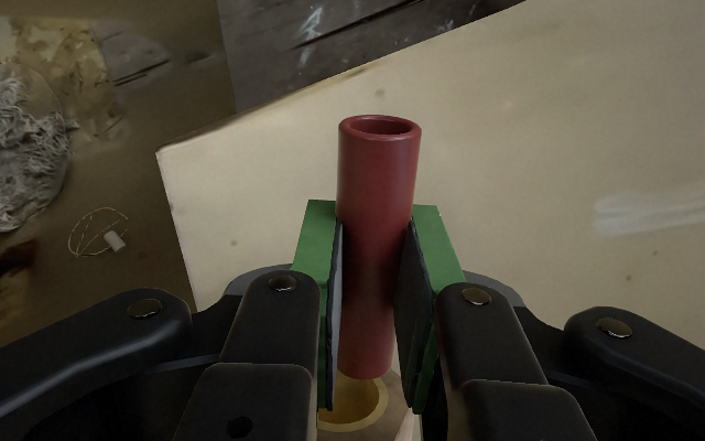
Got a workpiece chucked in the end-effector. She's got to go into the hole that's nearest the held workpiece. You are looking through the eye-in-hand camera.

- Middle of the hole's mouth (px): (338, 392)
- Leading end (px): (362, 357)
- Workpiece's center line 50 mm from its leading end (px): (374, 194)
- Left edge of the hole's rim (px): (298, 389)
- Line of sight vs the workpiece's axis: 45 deg
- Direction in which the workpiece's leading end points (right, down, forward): [-0.05, 0.88, 0.47]
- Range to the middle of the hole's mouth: 12.6 cm
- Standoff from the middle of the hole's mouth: 5.7 mm
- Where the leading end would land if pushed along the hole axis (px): (360, 373)
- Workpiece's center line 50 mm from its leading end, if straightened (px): (376, 183)
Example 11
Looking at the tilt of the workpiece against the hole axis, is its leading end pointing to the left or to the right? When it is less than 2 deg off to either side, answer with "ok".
ok
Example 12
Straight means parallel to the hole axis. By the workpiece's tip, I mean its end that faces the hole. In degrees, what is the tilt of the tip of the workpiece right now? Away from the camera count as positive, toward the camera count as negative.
+8°
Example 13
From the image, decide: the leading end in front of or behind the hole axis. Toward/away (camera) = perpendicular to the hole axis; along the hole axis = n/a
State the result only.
Behind
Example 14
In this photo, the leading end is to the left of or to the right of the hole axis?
Right
